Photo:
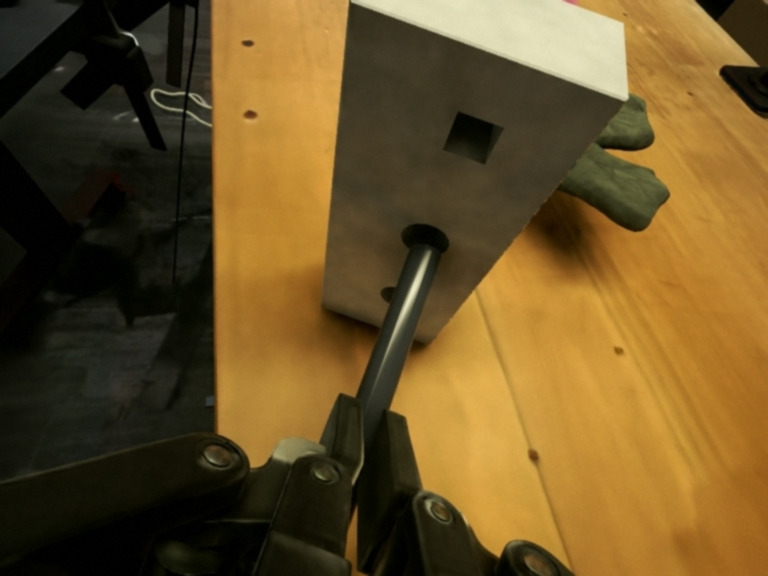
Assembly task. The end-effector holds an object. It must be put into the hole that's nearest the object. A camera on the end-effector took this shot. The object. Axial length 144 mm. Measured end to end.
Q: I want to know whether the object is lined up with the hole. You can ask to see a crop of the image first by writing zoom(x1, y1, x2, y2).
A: zoom(350, 190, 530, 370)
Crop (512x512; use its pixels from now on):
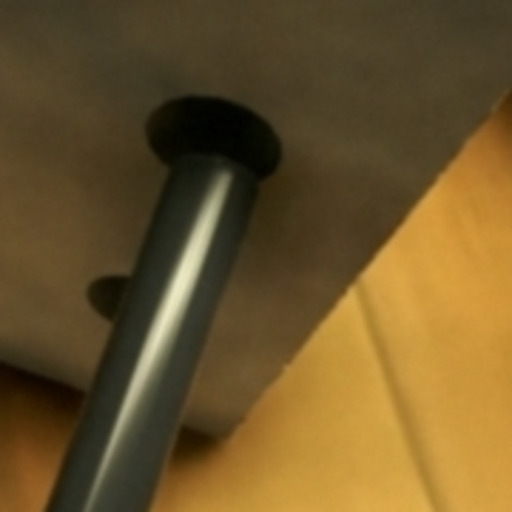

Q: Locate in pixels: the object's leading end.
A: (219, 168)

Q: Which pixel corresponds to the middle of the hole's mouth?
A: (212, 143)

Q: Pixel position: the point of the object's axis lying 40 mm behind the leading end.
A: (111, 478)

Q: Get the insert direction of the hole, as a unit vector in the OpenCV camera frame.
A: [0.28, -0.82, 0.51]

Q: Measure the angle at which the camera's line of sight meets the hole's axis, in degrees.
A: 51 degrees

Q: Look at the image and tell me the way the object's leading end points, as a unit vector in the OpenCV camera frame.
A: [0.33, -0.90, 0.28]

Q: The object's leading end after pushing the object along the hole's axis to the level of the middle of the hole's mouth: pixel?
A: (224, 150)

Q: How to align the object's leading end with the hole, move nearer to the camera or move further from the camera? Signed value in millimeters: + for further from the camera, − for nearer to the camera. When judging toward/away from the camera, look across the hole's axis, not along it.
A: -0.7

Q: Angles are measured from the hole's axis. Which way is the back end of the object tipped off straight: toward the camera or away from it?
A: The back end is tipped away from the camera.

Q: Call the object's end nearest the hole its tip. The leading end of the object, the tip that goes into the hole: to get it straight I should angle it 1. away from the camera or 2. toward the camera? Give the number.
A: 1

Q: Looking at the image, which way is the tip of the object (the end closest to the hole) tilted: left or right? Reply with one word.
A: right

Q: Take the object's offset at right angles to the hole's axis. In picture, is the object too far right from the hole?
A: Yes
